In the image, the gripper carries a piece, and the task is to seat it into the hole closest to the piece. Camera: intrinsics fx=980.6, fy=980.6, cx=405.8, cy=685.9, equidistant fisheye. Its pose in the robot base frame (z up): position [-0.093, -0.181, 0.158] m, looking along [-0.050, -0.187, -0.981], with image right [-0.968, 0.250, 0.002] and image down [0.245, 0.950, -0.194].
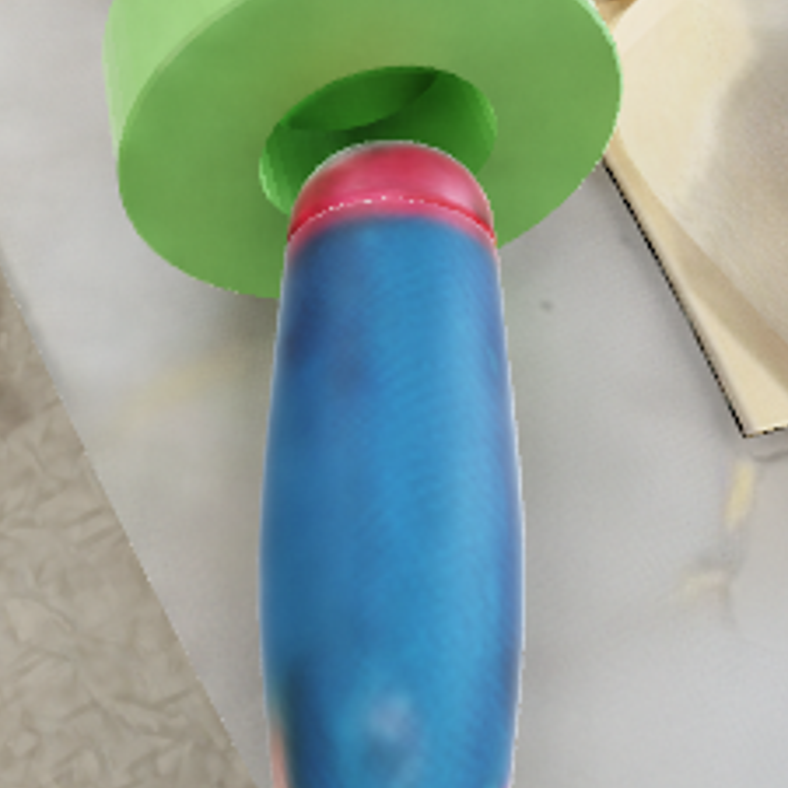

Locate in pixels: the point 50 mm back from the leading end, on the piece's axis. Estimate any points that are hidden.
[391, 548]
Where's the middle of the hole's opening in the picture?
[379, 153]
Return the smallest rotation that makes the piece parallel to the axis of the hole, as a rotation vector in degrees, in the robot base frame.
[3, 0, 14]
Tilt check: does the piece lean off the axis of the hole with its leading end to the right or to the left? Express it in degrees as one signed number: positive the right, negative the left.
14
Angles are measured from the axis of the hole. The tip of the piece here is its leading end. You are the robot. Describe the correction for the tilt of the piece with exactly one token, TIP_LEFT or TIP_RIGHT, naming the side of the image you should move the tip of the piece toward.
TIP_LEFT
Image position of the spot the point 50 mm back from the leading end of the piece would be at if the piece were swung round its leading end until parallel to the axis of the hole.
[502, 529]
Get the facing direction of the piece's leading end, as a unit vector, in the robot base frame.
[-0.24, -0.97, 0.05]
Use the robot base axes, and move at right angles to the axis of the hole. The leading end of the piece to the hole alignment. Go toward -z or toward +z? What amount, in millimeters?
-z, 0.1 mm
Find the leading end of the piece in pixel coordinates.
[391, 185]
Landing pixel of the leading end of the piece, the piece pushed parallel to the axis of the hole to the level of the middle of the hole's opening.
[380, 152]
